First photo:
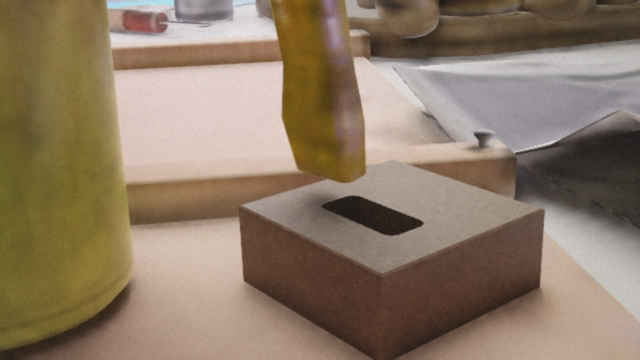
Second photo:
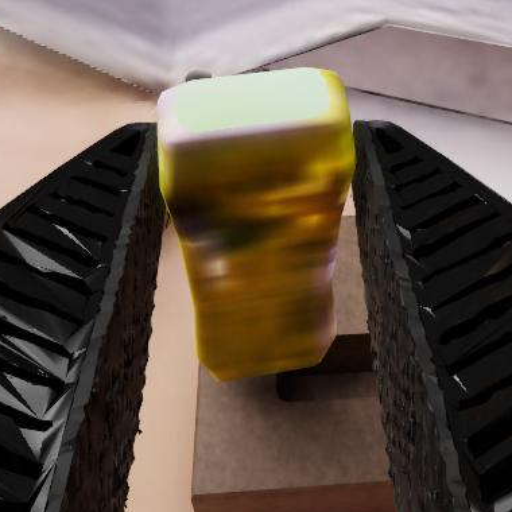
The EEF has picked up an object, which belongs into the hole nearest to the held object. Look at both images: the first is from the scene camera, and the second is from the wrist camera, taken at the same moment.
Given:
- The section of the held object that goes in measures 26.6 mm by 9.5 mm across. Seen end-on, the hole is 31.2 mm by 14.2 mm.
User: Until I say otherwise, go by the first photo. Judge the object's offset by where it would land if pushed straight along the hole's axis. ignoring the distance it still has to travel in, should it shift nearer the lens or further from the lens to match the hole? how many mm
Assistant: nearer the lens, 13.0 mm
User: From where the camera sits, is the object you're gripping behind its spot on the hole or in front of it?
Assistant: Behind
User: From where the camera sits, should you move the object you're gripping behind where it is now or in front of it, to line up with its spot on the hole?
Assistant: In front
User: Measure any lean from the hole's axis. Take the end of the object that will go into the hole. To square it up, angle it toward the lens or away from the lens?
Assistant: Toward the lens
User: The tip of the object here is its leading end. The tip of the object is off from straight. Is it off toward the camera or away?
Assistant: away
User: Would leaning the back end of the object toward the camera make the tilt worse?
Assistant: Yes
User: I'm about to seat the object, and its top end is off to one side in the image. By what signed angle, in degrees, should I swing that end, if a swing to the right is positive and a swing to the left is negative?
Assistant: 8°
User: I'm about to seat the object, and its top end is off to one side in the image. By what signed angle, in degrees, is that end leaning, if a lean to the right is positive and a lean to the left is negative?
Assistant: -8°
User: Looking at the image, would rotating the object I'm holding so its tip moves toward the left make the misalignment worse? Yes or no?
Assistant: No
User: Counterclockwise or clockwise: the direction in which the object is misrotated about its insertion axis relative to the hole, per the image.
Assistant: counterclockwise
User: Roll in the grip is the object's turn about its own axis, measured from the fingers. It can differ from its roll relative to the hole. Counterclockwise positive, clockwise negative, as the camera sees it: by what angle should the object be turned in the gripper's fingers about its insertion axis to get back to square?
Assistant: -7°
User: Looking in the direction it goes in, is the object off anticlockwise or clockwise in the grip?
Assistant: anticlockwise
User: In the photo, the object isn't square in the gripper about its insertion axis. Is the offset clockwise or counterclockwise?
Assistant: Counterclockwise
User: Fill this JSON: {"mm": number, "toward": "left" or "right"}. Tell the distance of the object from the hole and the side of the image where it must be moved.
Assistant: {"mm": 11.3, "toward": "right"}
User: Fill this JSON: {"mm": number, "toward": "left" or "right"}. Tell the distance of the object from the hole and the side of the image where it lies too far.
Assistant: {"mm": 11.3, "toward": "left"}
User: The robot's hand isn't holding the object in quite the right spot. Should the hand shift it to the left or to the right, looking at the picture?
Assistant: It should shift it to the right.
